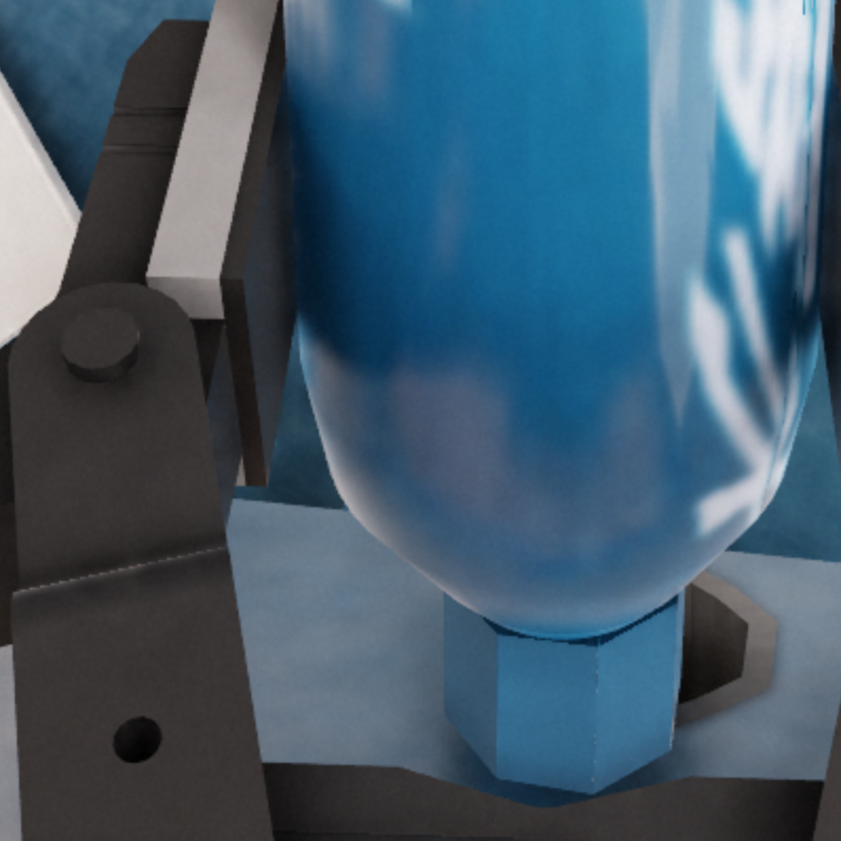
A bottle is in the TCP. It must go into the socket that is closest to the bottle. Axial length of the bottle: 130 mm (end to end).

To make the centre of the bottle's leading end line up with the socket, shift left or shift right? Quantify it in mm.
right, 6.3 mm

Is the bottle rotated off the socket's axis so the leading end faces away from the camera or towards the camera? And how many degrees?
away, 11.9 degrees

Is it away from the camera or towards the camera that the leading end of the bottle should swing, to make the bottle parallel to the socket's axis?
towards

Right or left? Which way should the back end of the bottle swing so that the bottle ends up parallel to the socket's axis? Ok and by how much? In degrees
right, 0.1 degrees

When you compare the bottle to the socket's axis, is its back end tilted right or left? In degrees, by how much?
left, 0.1 degrees

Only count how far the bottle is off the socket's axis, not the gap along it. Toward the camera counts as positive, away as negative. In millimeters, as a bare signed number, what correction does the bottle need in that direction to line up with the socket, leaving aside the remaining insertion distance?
-15.4

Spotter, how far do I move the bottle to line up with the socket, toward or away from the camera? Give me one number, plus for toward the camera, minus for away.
-15.4 mm

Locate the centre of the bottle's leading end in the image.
[563, 697]

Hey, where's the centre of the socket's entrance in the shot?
[632, 636]

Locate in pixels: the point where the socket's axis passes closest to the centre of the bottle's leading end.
[632, 603]
